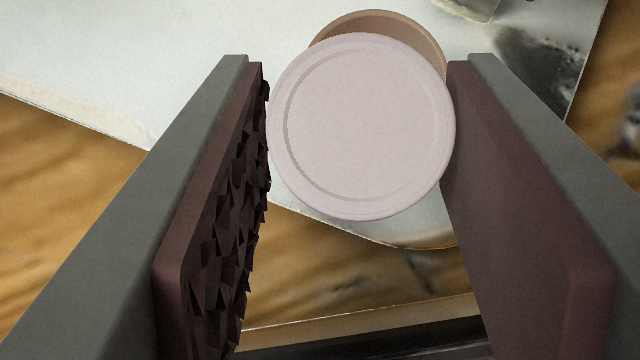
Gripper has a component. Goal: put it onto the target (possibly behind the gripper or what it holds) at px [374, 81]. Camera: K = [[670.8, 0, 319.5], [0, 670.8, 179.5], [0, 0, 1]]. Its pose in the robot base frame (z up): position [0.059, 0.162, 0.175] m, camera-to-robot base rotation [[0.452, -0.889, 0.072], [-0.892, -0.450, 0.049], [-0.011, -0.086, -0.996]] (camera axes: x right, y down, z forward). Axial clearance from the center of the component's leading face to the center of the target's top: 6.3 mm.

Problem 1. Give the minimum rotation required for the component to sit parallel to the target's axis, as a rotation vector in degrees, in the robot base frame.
[0, 0, 0]
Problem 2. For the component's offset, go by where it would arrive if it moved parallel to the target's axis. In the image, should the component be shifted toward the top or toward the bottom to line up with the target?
Toward the top
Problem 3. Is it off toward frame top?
No
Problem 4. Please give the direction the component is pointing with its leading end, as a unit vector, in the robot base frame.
[0.01, 0.00, -1.00]
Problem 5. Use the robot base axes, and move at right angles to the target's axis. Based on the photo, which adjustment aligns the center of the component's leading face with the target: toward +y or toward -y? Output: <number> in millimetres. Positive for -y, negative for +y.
-1.4
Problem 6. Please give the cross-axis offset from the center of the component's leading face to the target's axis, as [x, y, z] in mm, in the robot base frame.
[8.3, 1.4, 0.0]
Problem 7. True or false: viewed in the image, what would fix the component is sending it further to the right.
True
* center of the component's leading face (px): [358, 131]
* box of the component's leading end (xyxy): [268, 43, 449, 222]
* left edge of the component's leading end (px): [268, 131]
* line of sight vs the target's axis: 14°
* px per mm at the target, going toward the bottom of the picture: 7.0
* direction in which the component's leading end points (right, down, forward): [0.01, 0.08, 1.00]
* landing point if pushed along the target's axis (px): [356, 138]
